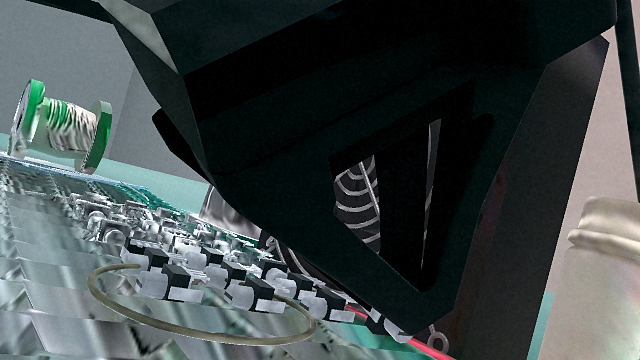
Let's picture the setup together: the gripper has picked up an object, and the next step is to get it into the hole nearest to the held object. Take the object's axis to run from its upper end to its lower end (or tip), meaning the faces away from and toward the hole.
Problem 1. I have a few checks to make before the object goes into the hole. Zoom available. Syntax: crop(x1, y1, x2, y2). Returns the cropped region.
crop(220, 120, 460, 360)
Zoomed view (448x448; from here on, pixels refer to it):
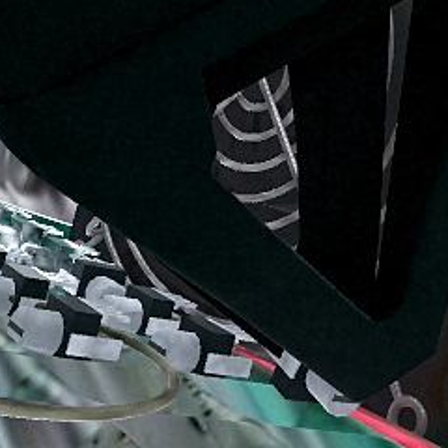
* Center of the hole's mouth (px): (282, 405)
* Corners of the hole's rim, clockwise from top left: (184, 375), (306, 391), (382, 436), (252, 423)
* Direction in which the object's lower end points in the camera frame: [-0.37, 0.91, 0.20]
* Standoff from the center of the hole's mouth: 2.2 mm
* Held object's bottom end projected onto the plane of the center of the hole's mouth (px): (298, 407)
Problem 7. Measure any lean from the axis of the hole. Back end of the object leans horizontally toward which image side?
Right
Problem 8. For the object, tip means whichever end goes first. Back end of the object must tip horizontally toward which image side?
Left
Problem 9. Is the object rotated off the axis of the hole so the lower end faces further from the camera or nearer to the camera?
Further
